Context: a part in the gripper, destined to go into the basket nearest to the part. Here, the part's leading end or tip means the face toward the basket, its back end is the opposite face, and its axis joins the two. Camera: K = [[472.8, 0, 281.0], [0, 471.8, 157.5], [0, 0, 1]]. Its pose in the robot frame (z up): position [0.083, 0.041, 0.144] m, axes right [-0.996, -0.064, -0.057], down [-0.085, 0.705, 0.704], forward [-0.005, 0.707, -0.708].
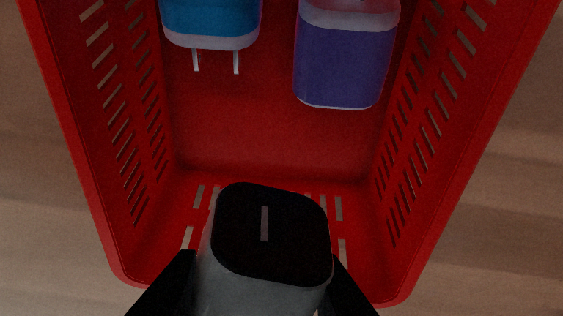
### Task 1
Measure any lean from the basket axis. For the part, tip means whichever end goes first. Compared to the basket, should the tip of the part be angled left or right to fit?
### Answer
Right.

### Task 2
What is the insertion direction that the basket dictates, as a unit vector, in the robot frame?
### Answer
[0.00, 0.00, -1.00]

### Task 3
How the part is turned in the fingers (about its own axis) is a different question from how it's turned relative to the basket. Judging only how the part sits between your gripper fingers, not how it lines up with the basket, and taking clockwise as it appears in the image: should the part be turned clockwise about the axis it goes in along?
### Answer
No

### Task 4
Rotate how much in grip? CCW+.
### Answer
+14°

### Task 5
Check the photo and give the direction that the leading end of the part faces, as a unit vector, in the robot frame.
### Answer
[0.06, 0.14, -0.99]

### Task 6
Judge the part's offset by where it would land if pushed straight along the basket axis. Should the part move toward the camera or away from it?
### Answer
toward

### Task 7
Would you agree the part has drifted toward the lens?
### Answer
No

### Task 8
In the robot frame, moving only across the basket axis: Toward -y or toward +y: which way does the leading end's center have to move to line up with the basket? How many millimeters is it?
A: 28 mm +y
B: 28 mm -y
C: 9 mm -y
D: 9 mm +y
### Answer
C

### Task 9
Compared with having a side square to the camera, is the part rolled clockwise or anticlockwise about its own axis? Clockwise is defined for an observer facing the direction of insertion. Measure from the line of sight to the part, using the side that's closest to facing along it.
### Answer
clockwise

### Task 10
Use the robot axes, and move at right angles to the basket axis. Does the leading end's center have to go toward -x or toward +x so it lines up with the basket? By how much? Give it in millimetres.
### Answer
-x, 1 mm

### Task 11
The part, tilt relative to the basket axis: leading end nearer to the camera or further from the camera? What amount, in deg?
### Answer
further, 8°

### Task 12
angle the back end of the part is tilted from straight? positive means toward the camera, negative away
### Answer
+8°
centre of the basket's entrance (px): [267, 171]
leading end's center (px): [258, 227]
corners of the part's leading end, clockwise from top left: [232, 174], [315, 193], [279, 271], [206, 257]
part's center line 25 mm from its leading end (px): [254, 305]
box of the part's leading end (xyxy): [206, 174, 315, 271]
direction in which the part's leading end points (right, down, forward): [-0.01, -0.60, 0.80]
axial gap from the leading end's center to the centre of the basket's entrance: 12 mm
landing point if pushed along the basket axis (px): [262, 193]
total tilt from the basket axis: 9°
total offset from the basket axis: 9 mm
